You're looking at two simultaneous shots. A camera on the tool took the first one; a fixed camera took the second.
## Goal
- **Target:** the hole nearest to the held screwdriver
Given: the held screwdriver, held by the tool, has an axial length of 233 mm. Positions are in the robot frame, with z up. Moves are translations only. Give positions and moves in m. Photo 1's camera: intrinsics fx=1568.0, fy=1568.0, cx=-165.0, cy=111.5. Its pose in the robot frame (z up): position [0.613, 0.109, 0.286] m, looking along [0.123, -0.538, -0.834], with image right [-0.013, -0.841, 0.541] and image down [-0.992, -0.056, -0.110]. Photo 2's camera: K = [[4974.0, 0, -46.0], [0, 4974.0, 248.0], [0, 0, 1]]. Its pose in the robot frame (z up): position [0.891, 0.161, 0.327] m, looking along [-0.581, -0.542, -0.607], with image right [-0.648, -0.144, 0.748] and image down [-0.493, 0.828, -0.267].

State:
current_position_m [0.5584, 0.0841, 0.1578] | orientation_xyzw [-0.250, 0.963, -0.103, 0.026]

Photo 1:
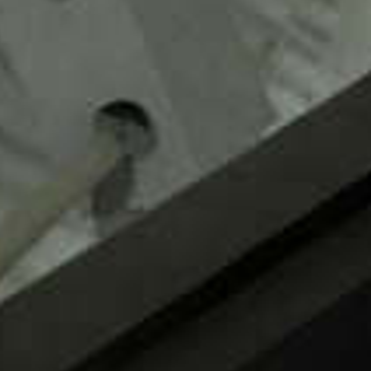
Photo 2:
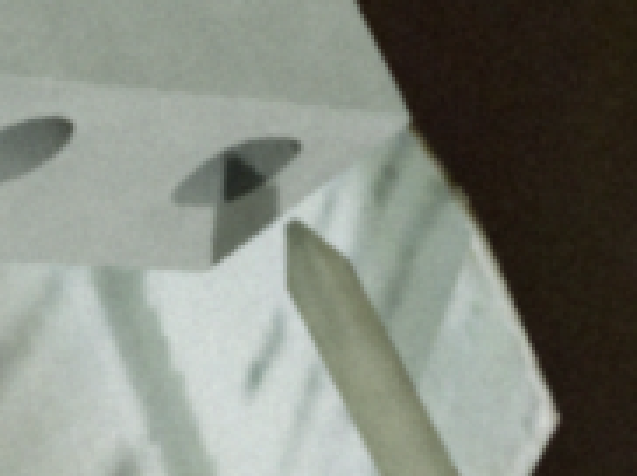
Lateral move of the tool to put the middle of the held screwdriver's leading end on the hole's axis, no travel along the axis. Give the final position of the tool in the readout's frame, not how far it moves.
[0.5563, 0.0841, 0.1540]
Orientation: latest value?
[-0.250, 0.963, -0.103, 0.026]
